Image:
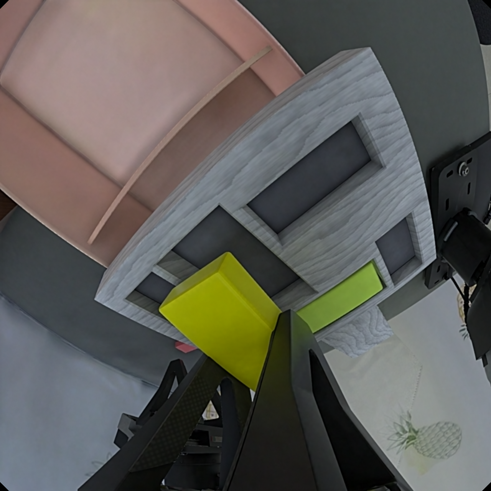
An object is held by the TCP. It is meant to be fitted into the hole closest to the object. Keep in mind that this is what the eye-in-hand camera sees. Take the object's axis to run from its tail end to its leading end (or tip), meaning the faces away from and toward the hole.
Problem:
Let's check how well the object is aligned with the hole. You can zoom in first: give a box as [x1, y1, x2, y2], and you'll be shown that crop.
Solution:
[90, 180, 350, 440]
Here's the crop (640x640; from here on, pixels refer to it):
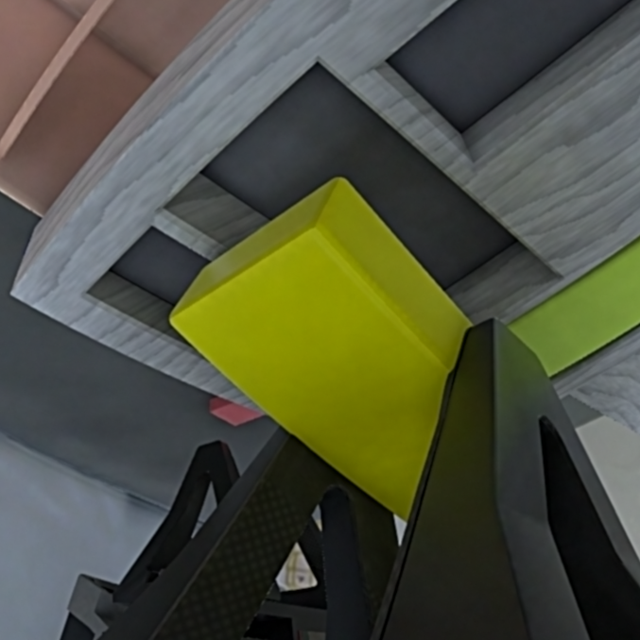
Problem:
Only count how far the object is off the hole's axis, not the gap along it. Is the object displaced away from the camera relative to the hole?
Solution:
Yes
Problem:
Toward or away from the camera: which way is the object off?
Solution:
Away from the camera
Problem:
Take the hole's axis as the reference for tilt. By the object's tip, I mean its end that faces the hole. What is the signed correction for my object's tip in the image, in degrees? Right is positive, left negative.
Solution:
-17°
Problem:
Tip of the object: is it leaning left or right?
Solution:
Right.
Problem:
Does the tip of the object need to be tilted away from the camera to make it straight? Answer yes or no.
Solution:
no
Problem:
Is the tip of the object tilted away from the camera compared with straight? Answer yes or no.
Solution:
yes
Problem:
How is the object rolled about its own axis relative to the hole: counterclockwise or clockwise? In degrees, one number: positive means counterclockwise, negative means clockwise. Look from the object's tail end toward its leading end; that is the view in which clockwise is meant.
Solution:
-2
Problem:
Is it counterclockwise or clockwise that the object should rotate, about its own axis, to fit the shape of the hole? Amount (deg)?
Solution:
counterclockwise, 2°
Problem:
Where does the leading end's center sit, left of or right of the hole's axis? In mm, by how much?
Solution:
left, 1.6 mm
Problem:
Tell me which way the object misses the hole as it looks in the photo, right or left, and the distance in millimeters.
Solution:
Left, 1.6 millimeters
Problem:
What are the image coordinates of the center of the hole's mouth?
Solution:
(385, 253)
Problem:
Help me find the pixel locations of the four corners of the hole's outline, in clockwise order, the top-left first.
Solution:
(156, 211), (318, 58), (563, 278), (425, 364)
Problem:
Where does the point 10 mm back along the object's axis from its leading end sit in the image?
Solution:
(386, 410)
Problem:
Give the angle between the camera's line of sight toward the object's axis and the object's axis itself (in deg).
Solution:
46°
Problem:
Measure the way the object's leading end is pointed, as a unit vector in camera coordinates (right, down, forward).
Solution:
[0.17, -0.42, 0.89]
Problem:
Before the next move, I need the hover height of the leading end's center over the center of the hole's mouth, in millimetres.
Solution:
13.7 mm
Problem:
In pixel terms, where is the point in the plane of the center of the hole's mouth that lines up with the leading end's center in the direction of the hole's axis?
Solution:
(383, 293)
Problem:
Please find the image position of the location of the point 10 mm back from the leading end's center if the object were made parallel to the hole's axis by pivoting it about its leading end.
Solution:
(409, 419)
